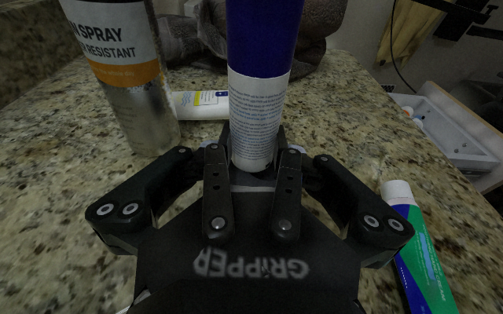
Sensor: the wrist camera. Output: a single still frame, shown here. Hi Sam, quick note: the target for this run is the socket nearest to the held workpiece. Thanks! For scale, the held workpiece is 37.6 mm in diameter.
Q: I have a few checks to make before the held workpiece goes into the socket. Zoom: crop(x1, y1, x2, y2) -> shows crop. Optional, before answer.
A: crop(150, 0, 390, 240)
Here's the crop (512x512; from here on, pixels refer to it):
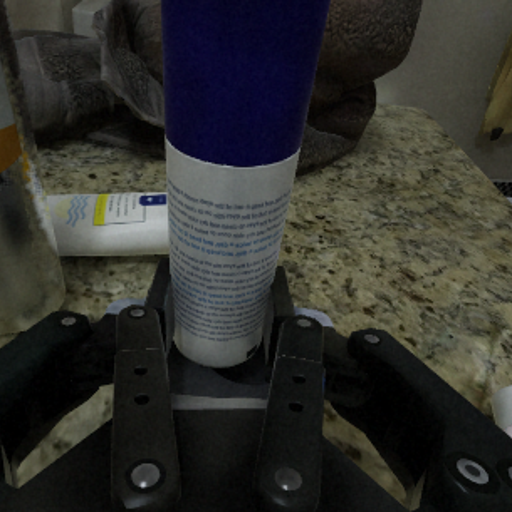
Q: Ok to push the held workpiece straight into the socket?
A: No. Tilt the held workpiece's top 3 degrees right, pivoting on its leading end. Shift the held workpiece 13.5 mm right and 1.2 mm towards the camera. Then push it straight in.
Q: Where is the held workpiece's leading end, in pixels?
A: (216, 336)
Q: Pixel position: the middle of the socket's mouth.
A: (247, 346)
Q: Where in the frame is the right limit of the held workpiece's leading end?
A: (258, 343)
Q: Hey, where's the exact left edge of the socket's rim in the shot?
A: (201, 336)
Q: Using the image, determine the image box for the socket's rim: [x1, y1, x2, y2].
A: [200, 313, 293, 385]
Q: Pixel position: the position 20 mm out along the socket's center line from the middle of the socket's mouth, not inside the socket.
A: (255, 313)
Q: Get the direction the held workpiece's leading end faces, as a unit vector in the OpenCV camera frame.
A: [-0.06, 0.67, 0.74]
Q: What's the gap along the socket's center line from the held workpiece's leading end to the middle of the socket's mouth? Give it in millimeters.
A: 0.9 mm
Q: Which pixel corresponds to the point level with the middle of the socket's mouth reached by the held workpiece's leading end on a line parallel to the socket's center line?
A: (216, 338)
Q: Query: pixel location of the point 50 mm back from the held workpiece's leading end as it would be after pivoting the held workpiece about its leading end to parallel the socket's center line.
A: (233, 237)
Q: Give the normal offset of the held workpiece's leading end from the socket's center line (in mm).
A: 13.6 mm
